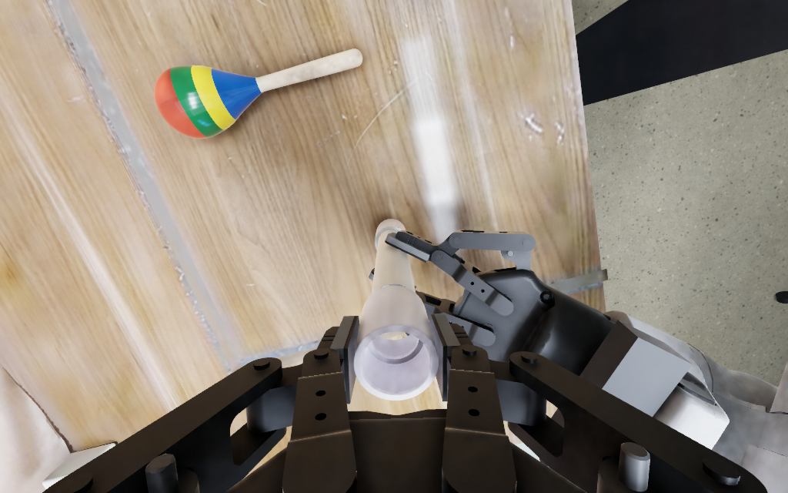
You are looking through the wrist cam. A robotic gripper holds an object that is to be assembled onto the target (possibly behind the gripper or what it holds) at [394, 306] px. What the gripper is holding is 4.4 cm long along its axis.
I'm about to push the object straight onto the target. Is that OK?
Yes. It's lined up and straight, so push it straight on.
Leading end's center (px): [393, 315]
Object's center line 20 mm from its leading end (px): [394, 334]
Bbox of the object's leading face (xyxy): [361, 285, 425, 344]
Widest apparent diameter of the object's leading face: 64 px
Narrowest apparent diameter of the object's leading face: 59 px
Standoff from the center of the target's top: 10.6 mm
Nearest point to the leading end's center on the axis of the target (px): [394, 315]
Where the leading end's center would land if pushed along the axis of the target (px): [393, 306]
